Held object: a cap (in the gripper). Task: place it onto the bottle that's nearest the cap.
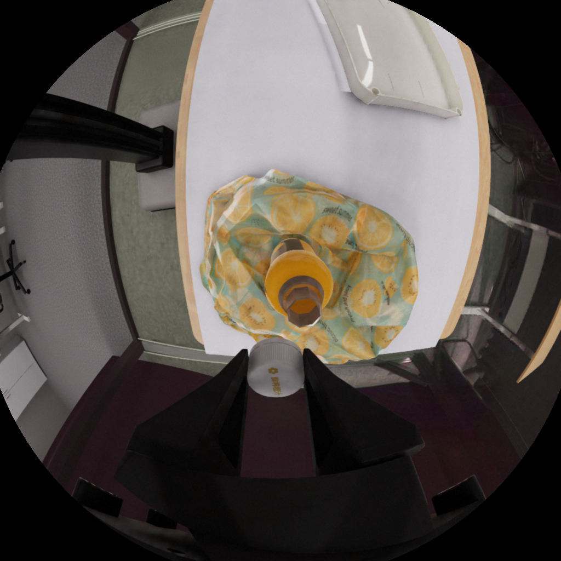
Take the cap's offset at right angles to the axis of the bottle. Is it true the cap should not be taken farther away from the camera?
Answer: Yes
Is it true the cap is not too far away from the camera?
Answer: No
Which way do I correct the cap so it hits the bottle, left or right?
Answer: right
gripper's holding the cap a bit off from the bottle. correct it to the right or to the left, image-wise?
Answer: to the right
